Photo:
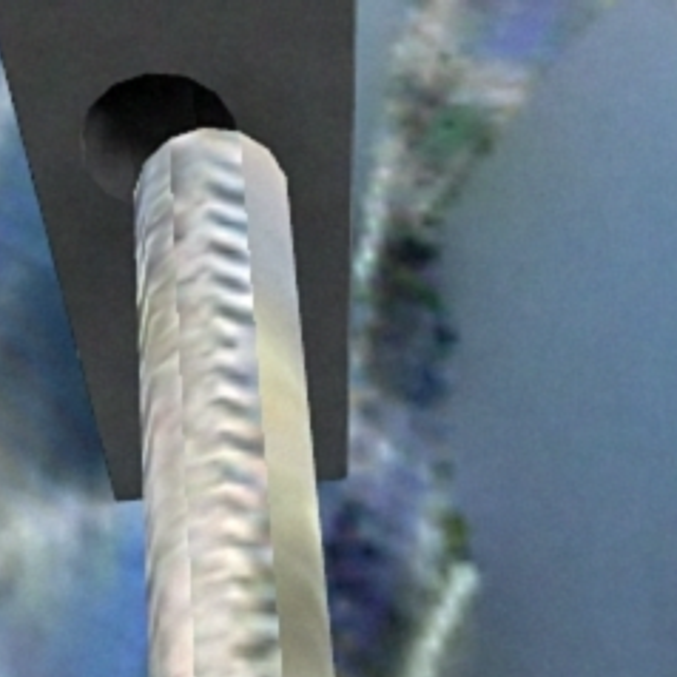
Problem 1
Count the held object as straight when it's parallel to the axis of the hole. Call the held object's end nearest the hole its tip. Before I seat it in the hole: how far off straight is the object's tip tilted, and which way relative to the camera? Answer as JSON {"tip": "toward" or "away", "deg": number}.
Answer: {"tip": "away", "deg": 6}
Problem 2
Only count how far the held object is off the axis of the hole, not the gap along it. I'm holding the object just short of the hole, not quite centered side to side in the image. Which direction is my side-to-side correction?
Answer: Leftward.
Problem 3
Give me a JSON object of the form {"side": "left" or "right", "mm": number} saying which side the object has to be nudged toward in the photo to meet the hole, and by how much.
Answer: {"side": "left", "mm": 6}
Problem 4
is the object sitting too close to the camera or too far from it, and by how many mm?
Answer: too close to the camera, 2 mm
